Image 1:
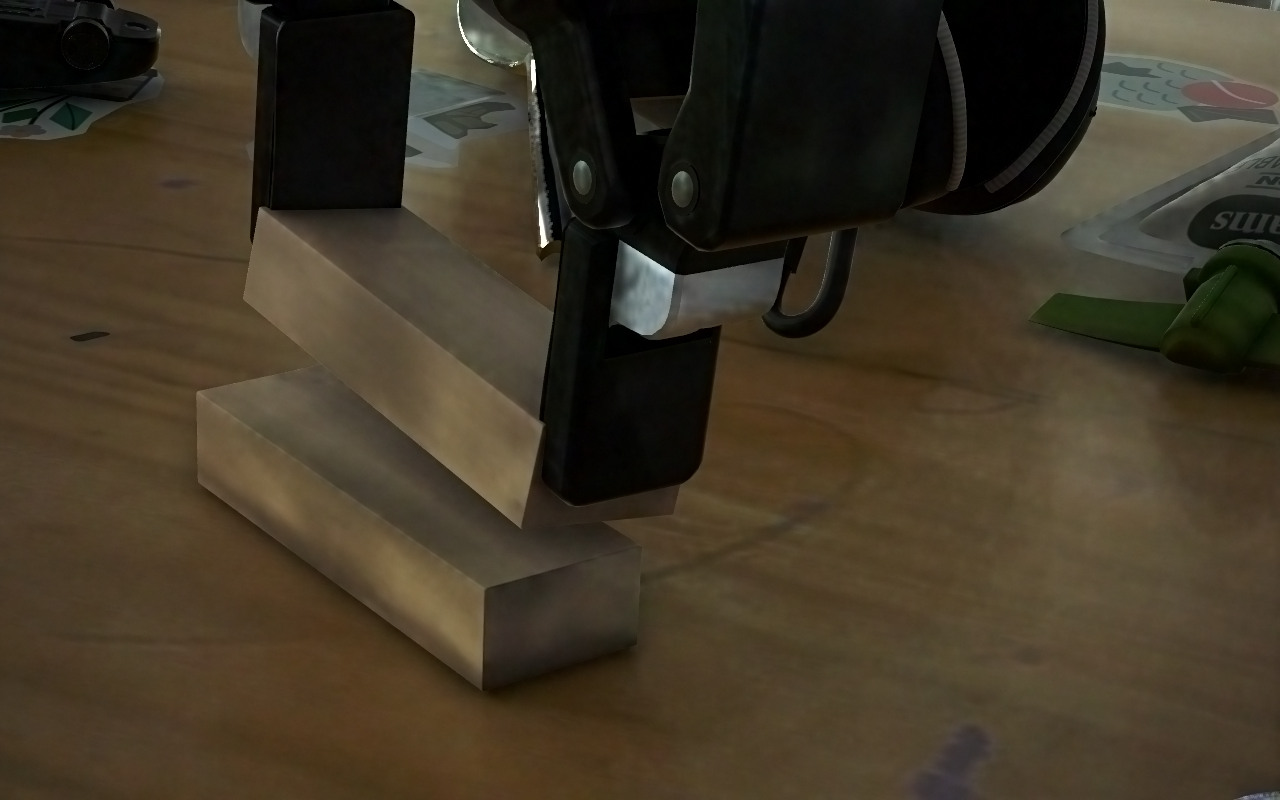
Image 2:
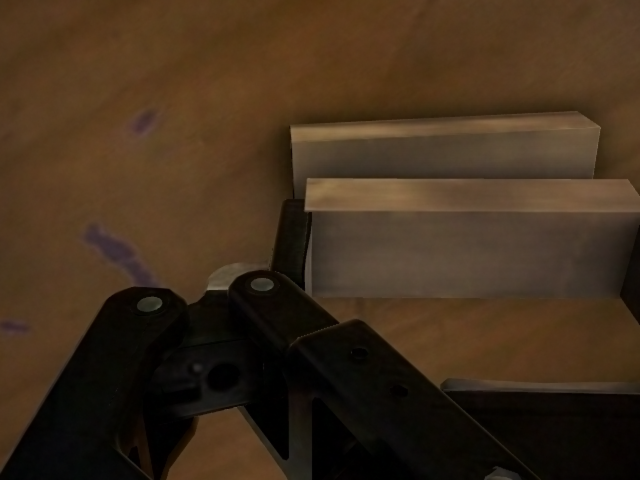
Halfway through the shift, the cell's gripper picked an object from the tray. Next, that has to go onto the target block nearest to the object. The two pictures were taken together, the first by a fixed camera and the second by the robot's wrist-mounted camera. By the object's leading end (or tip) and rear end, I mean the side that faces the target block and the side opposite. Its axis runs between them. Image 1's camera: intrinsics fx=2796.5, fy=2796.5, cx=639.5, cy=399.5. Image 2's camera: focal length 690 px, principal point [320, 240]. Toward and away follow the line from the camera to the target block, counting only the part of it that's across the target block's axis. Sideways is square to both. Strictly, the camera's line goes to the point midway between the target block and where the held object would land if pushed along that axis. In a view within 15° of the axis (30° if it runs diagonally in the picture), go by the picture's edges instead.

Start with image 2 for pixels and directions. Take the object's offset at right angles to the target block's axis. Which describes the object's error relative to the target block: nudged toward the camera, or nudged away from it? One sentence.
It's nudged away from the camera.
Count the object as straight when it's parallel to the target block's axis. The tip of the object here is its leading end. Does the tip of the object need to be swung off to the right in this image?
No.
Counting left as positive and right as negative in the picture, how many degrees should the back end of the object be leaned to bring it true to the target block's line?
-8.6°
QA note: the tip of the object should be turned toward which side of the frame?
Left
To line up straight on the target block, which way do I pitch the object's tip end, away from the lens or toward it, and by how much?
Away from the lens, 4.6°
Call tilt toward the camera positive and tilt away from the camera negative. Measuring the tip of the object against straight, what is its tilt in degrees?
+4.6°
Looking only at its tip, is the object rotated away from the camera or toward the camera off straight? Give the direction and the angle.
Toward the camera, 4.6°
